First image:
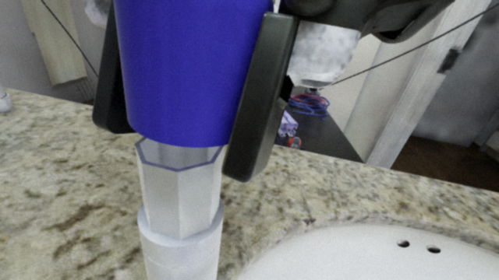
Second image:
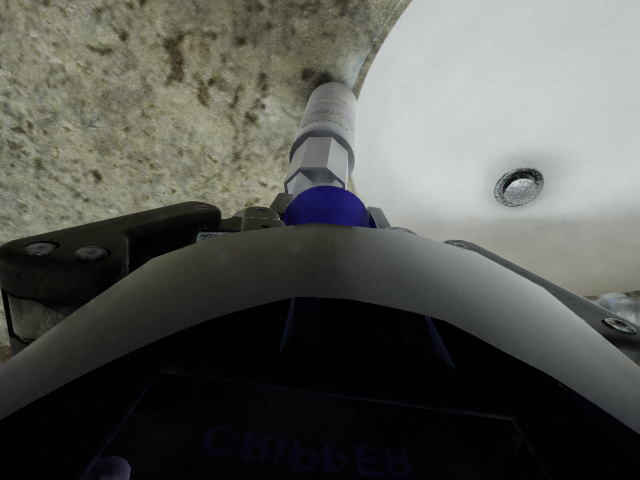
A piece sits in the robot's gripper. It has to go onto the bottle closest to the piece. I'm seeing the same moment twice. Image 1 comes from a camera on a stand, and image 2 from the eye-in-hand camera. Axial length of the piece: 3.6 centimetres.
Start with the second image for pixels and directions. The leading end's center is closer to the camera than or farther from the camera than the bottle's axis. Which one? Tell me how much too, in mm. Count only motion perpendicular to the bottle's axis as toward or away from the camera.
3.0 mm farther
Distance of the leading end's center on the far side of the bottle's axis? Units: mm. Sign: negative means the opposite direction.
+3.0
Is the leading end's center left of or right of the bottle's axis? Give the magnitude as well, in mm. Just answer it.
7.4 mm right
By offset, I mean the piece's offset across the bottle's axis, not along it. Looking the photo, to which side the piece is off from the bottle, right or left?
Right
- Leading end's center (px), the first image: (195,115)
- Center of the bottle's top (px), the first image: (181,144)
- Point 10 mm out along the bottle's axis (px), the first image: (181,119)
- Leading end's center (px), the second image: (327,221)
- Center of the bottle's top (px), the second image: (315,194)
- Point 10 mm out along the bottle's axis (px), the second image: (312,207)
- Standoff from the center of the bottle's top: 14.8 mm
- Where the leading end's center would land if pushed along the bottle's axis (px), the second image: (329,202)
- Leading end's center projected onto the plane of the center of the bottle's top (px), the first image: (194,155)
